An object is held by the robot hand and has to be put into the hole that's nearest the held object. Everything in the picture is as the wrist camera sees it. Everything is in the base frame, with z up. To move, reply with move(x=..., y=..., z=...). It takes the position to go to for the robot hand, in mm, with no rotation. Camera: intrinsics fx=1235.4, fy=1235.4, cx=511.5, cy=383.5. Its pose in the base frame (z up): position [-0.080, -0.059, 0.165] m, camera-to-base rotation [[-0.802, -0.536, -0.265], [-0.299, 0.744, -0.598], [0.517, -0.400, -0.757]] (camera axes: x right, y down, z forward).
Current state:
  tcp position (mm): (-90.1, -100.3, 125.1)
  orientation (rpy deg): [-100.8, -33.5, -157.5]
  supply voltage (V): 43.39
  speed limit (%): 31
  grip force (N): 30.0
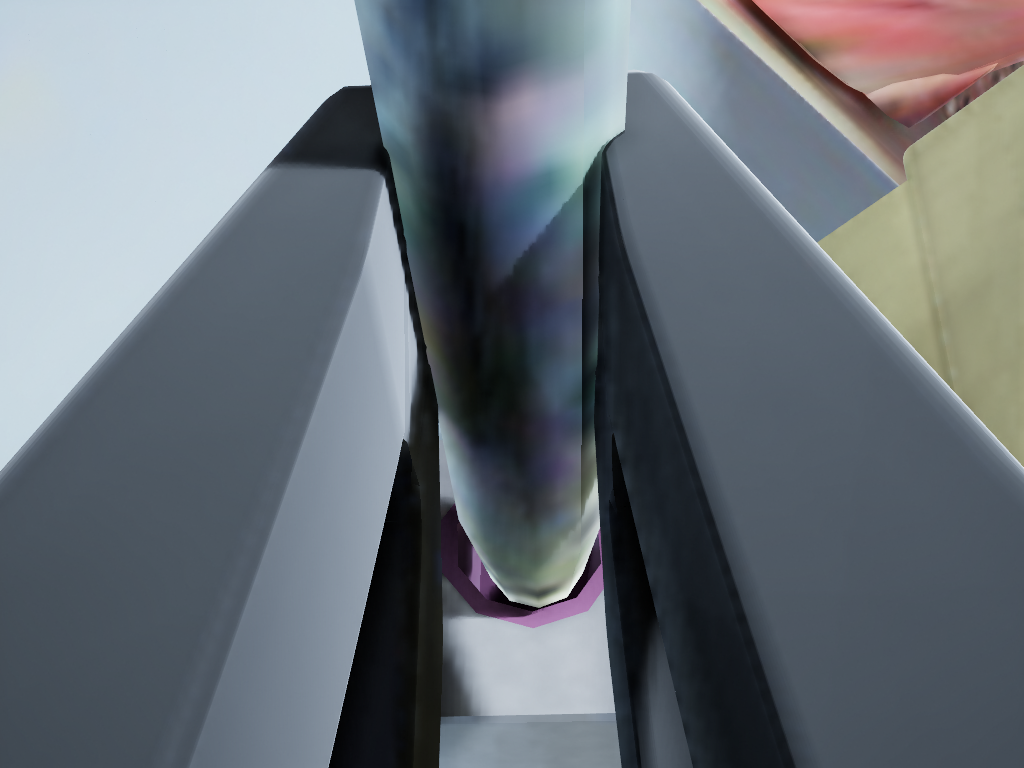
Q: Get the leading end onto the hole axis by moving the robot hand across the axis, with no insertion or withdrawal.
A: move(x=-89.1, y=-103.0, z=124.5)
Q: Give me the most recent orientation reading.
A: [-100.8, -33.5, -157.5]
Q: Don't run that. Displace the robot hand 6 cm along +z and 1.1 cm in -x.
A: move(x=-101.1, y=-100.3, z=185.1)
